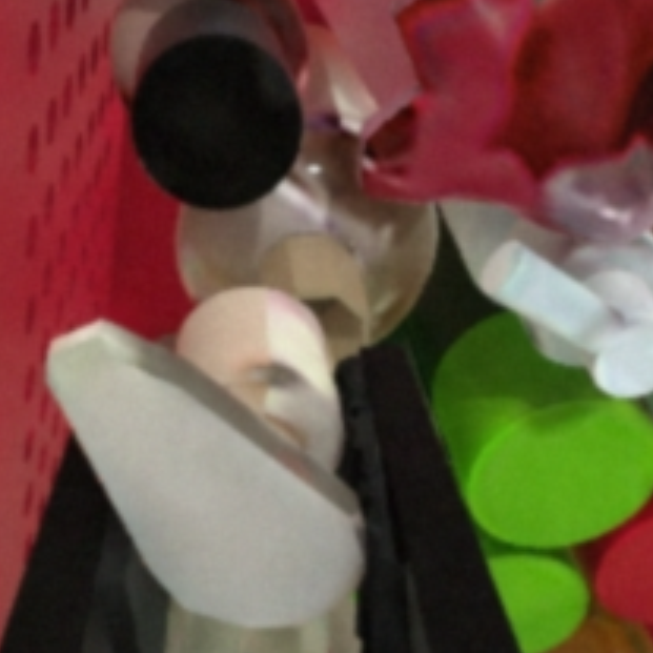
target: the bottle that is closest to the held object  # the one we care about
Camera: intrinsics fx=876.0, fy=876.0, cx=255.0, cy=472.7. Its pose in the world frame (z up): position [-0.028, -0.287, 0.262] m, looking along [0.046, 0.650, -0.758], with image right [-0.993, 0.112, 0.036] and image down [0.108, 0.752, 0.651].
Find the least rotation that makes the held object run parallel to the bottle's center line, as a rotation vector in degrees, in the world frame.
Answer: [0, 0, 0]
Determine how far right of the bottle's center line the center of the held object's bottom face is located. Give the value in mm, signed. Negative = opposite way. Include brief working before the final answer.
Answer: Leading end at (250, 353), bottle at (317, 336)
Gap along the axis ≈ 16.9 mm
Pushed straight on, it lands at (247, 300)
Its miss has a component of 65.2 px left
Scale that way ≈ 5.7 px/mm
Offset = 65.2 / 5.7 = 11.4 mm
=> -11.4
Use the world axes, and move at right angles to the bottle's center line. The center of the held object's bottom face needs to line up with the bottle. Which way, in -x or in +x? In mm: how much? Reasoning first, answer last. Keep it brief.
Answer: Move right ≈ 11.4 mm, along [-1.00, -0.01, 0.00]
Move away from the camera ≈ 9.1 mm, along [-0.01, 1.00, 0.00]
x: 11.4 × -1.0 + 9.1 × -0.01 = -11.5 mm
=> -x, 11.5 mm
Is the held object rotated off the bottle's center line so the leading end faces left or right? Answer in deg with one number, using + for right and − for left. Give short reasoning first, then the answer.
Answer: Leading end at (250, 353)
30 mm back along its center line: (259, 479)
If it were straight, that would be at (258, 478)
The difference has a component of 1.1 px right
At about 7.56 px/mm, that's 1.1 / 7.56 = 0.1 mm
Its tail end leans asin(0.1 / 30) = 0° that way
=> 0
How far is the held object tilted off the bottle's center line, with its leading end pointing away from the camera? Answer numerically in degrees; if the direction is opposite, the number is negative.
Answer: 0
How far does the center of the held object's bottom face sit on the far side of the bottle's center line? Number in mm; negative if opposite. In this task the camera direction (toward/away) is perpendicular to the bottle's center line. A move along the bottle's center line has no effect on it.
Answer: -9.1
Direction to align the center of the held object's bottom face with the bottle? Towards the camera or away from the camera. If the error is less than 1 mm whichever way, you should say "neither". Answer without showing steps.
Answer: Away
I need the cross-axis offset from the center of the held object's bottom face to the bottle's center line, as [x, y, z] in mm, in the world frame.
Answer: [-11.5, 9.0, 0.0]
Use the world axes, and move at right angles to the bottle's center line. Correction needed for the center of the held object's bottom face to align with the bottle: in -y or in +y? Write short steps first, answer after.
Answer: Move right ≈ 11.4 mm, along [-1.00, -0.01, 0.00]
Move away from the camera ≈ 9.1 mm, along [-0.01, 1.00, 0.00]
y: 11.4 × -0.01 + 9.1 × 1.0 = 9.0 mm
=> +y
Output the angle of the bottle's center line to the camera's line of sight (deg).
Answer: 32°
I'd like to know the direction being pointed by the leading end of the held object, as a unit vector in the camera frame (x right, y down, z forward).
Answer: [-0.04, -0.66, 0.75]
